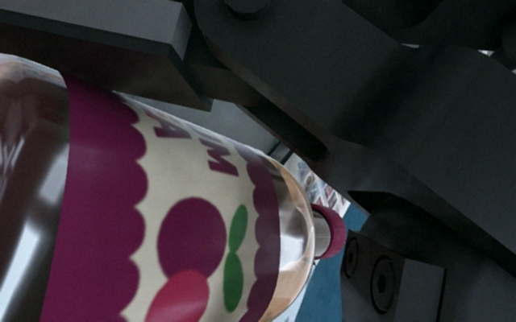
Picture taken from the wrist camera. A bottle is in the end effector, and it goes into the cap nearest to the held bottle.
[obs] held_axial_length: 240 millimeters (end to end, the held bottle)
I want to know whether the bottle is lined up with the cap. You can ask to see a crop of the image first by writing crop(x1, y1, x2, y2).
crop(130, 82, 370, 322)
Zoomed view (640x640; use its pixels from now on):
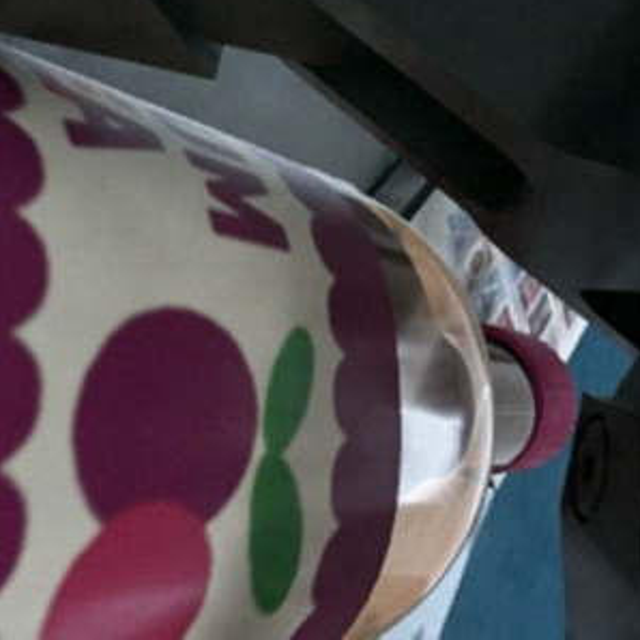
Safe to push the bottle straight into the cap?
Not yet. Tilt the bottle's rear end 2 degrees away from the camera, pivoting on its leading end. Shift the bottle 1.7 mm up in the image and 2.3 mm away from the camera. Then push it straight in.
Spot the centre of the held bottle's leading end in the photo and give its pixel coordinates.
(474, 405)
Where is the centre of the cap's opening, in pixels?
(473, 396)
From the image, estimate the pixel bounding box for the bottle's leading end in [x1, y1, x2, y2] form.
[419, 341, 534, 472]
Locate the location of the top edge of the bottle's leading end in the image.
(471, 341)
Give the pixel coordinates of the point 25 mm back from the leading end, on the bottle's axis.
(410, 405)
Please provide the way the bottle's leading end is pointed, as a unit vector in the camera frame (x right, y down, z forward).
[0.59, 0.21, 0.78]
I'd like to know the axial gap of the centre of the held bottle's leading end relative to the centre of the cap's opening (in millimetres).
4.1
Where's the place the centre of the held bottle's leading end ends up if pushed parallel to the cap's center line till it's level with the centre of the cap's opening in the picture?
(483, 405)
